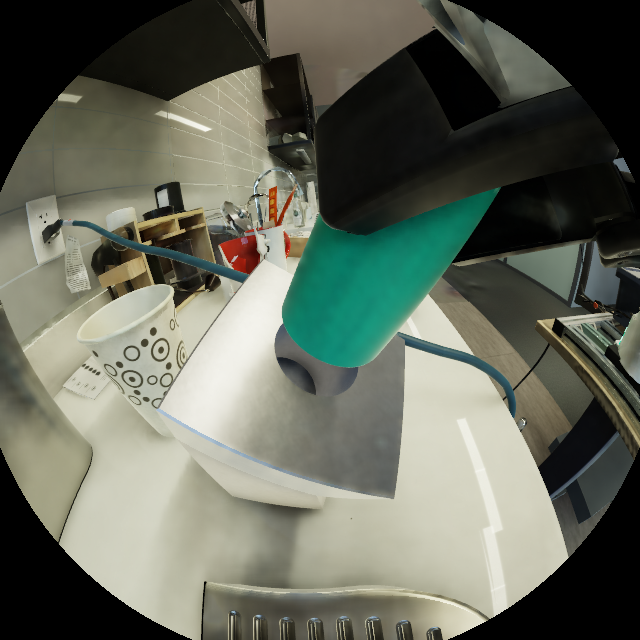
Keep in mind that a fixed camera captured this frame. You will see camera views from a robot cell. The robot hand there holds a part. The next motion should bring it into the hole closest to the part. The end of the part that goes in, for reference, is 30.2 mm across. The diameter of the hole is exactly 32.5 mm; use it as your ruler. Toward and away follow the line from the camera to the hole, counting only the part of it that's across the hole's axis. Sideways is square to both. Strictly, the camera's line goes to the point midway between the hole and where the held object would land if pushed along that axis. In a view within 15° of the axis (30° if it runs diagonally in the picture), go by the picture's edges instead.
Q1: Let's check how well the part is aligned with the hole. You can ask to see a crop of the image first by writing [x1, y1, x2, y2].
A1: [180, 190, 450, 460]
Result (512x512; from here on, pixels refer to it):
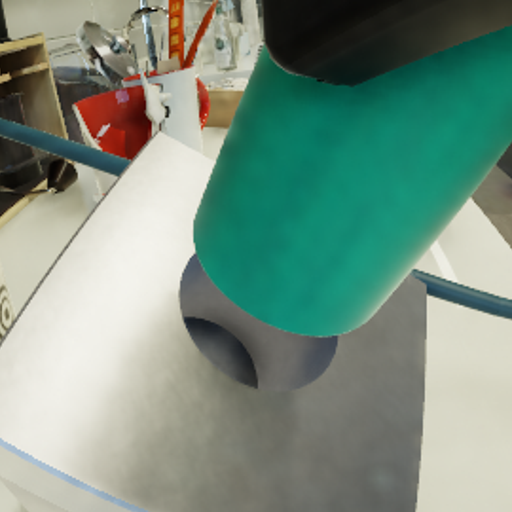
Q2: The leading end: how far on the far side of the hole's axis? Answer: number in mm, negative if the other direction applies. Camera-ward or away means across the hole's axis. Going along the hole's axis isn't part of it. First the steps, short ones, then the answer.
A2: Leading end at (290, 253), hole at (264, 307)
Gap along the axis ≈ 18.9 mm
Pushed straight in, it lands at (238, 312)
Its miss has a component of 21.4 px towards the camera
Scale that way ≈ 4.34 px/mm
Offset = 21.4 / 4.34 = 4.9 mm
Answer: -4.9
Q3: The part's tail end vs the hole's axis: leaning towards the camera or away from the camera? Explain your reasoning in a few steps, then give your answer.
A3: If it were straight, the part would be seen about 47° from end-on
It's seen about 52° from end-on
Its tail end leans 52 - 47 = 5° away from the camera, so its leading end points towards the camera
Answer: Away
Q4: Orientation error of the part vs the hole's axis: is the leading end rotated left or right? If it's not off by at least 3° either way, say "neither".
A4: Right
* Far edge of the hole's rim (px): (304, 261)
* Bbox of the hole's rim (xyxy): [178, 234, 338, 391]
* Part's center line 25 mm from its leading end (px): (374, 106)
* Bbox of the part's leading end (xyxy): [190, 187, 378, 339]
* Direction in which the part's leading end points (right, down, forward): [-0.36, 0.69, 0.63]
